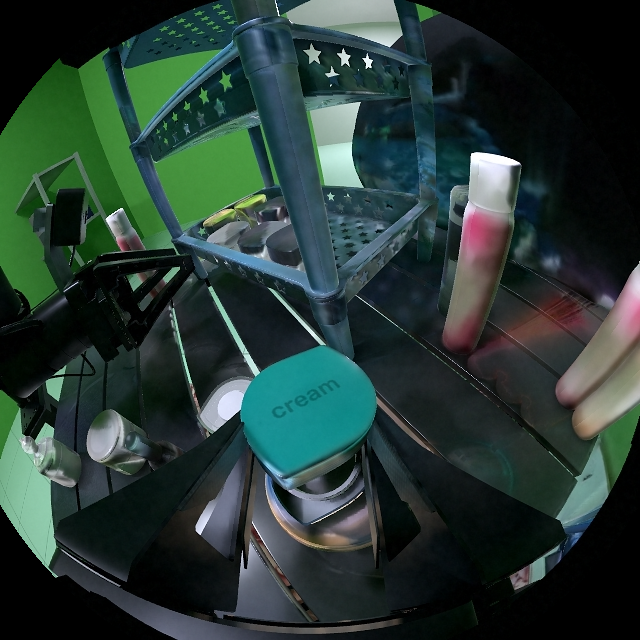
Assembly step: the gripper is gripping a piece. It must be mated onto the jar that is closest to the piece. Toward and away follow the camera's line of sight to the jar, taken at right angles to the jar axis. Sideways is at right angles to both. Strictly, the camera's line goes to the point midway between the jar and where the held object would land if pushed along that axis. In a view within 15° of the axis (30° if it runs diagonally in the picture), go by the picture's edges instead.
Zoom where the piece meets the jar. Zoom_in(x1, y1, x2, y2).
zoom_in(200, 380, 410, 590)
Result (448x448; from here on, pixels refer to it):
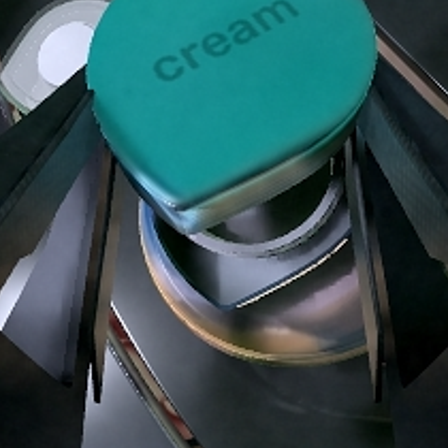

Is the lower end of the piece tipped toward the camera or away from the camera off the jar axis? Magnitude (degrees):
Toward, 3°

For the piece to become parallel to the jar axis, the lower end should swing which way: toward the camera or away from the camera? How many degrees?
Away, 3°

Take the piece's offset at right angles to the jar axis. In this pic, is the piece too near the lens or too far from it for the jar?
Too far

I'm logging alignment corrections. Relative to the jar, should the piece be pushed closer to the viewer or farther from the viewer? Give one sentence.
It should be pushed closer to the viewer.

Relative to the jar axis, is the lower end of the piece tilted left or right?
Left

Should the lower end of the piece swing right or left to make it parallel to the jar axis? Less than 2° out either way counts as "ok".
Right
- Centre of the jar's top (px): x=245, y=161
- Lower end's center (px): x=233, y=84
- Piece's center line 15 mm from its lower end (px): x=230, y=38
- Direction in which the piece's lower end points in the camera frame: [0.00, 0.81, 0.59]
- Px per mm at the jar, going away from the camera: 5.0
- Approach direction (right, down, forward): [0.18, 0.69, 0.70]
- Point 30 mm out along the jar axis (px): x=203, y=112
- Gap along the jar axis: 7 mm
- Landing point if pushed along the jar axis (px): x=240, y=97
